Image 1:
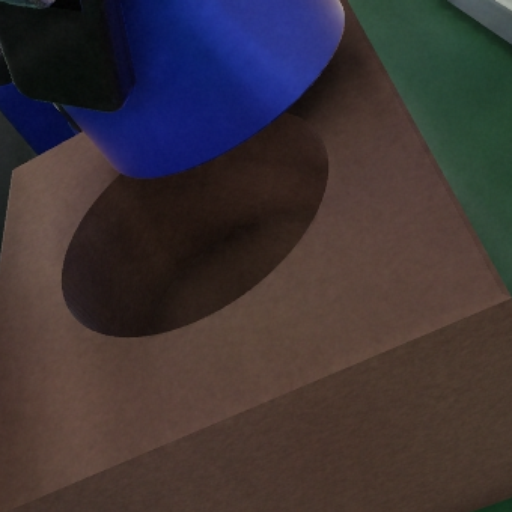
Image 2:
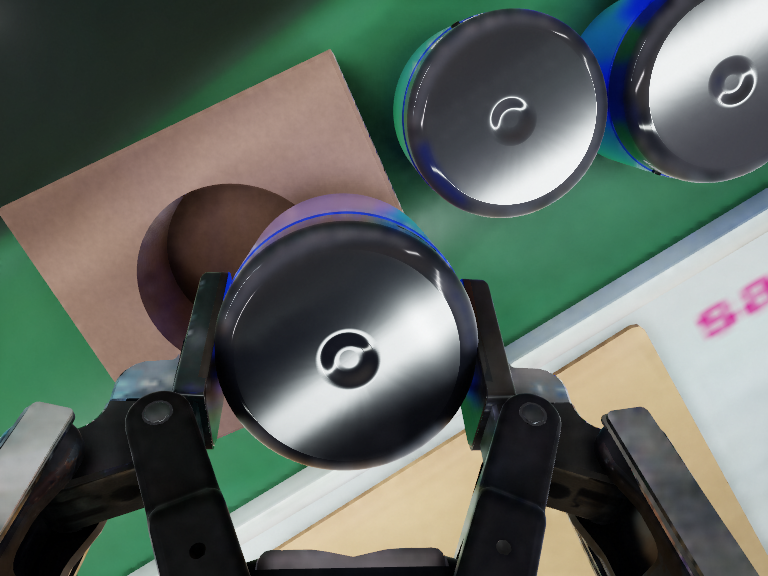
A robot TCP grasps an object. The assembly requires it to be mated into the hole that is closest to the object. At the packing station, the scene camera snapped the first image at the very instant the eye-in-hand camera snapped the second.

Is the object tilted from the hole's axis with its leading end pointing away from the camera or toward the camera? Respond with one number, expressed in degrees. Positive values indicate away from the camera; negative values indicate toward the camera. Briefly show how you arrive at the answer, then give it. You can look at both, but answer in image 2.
Leading end at (344, 292)
50 mm back along its center line: (348, 353)
If it were straight, that would be at (342, 369)
The difference has a component of 16.1 px toward the camera
At about 4.15 px/mm, that's 16.1 / 4.15 = 3.9 mm
Its tail end leans asin(3.9 / 50) = 4° that way, so its leading end points away from the camera
Answer: 4
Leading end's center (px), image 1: (220, 81)
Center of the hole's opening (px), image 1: (187, 213)
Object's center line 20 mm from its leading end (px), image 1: (169, 5)
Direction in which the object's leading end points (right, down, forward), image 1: [0.52, 0.64, 0.56]
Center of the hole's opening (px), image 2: (237, 281)
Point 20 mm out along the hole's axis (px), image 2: (225, 305)
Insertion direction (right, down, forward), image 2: [-0.06, -0.33, 0.94]
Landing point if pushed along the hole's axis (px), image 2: (344, 285)
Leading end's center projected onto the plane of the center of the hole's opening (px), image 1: (235, 105)
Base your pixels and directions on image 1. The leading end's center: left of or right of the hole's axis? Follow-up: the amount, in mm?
Right, 20.7 mm
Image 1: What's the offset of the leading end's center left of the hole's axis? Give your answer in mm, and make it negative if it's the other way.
-20.7
